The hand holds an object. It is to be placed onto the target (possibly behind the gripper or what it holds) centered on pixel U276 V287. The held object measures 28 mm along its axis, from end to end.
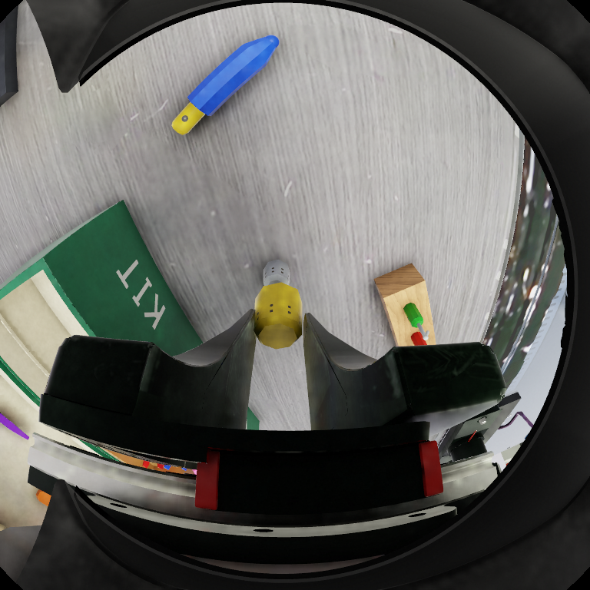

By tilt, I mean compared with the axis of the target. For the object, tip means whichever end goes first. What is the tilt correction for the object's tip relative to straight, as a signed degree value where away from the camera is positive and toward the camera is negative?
+4°
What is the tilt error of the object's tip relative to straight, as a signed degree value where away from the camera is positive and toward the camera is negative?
-4°
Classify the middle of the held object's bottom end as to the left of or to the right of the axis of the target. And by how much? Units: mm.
Right, 1.9 mm
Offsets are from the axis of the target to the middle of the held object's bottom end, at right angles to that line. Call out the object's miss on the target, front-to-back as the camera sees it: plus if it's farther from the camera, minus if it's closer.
-4.2 mm
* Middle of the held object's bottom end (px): (278, 300)
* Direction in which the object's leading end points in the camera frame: [-0.03, -0.63, 0.77]
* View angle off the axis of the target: 34°
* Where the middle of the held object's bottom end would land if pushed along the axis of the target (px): (279, 281)
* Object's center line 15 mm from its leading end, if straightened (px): (278, 317)
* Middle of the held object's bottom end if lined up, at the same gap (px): (275, 306)
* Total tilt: 4°
